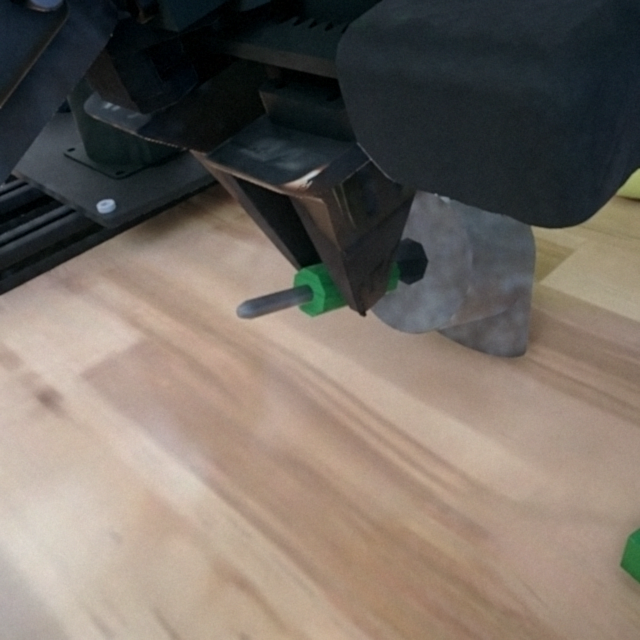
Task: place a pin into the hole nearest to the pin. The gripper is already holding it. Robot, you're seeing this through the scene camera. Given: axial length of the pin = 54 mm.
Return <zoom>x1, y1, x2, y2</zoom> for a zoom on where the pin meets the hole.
<zoom>220, 120, 480, 380</zoom>
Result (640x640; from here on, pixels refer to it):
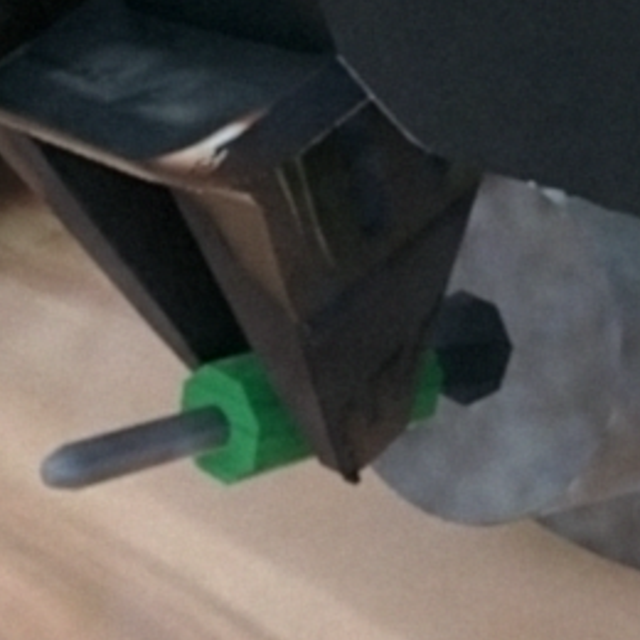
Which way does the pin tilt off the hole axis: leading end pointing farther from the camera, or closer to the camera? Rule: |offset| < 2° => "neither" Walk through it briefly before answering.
Leading end at x=401, y=373
50 mm back along its center line: x=77, y=465
If it were straight, that would be at x=100, y=412
The difference has a component of 33.9 px farther from the camera
At about 6.45 px/mm, that's 33.9 / 6.45 = 5.3 mm
Its tail end leans asin(5.3 / 50) = 6° that way, so its leading end points closer to the camera
Answer: Closer
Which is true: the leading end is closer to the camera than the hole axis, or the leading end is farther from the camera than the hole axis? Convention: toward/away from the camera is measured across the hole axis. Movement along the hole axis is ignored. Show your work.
Leading end at x=401, y=373, hole at x=463, y=348
Gap along the axis ≈ 18.2 mm
Pushed straight in, it lands at x=486, y=362
Its miss has a component of 21.1 px closer to the camera
Scale that way ≈ 6.27 px/mm
Offset = 21.1 / 6.27 = 3.4 mm
Answer: Closer
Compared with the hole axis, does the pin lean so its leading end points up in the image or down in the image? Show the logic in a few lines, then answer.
Leading end at x=401, y=373
50 mm back along its center line: x=77, y=465
If it were straight, that would be at x=100, y=412
The difference has a component of 50.4 px down in the image
At about 9.75 px/mm, that's 50.4 / 9.75 = 5.2 mm
Its tail end leans asin(5.2 / 50) = 6° that way, so its leading end points up in the image
Answer: Up
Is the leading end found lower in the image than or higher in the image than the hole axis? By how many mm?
Lower, 2.2 mm
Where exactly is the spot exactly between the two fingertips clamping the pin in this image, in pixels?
x=318, y=417
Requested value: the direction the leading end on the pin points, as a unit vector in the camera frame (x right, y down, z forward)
[0.73, -0.24, 0.64]
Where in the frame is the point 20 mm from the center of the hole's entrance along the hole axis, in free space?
x=369, y=359
